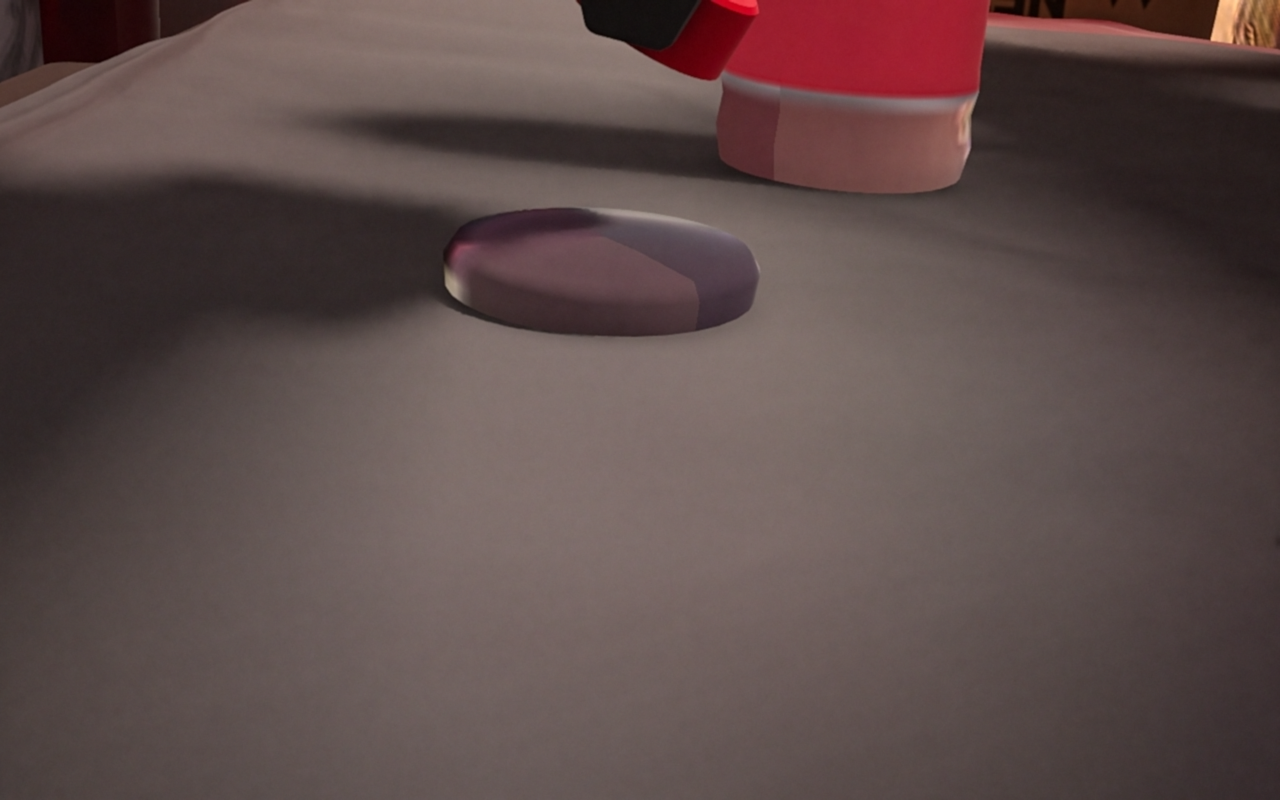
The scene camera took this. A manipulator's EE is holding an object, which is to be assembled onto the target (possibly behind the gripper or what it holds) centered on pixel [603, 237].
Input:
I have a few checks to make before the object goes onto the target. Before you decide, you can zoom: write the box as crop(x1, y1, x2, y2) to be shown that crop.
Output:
crop(280, 0, 950, 670)
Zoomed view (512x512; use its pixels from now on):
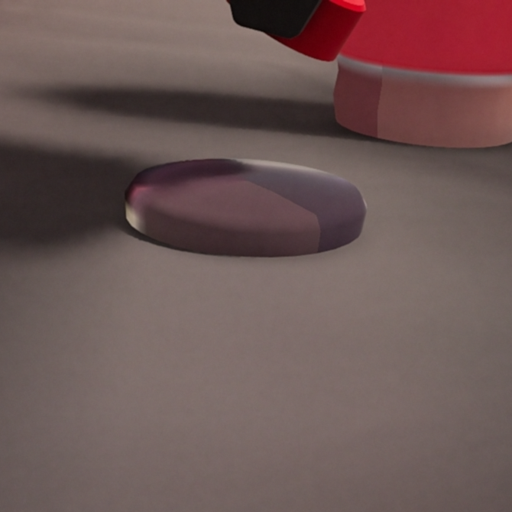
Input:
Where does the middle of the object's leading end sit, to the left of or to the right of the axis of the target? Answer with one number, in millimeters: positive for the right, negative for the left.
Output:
5.2
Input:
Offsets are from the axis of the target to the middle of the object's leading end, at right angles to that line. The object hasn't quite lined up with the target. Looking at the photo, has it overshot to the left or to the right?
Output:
It has overshot to the right.
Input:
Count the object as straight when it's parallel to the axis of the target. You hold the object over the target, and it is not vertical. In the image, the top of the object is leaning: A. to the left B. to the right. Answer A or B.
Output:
B
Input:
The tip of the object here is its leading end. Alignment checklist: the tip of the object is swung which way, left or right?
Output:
left
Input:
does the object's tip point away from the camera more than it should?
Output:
yes
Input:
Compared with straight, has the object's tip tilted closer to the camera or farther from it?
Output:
Farther from the camera.
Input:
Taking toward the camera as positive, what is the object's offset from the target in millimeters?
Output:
-14.8 mm
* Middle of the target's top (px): (246, 181)
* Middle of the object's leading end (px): (279, 24)
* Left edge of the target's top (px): (134, 173)
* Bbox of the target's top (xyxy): [133, 154, 358, 212]
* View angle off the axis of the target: 75.5°
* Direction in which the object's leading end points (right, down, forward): [-0.50, 0.75, 0.43]
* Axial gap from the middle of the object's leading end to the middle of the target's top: 33.4 mm
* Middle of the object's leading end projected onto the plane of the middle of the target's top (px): (270, 167)
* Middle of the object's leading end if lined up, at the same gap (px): (255, 30)
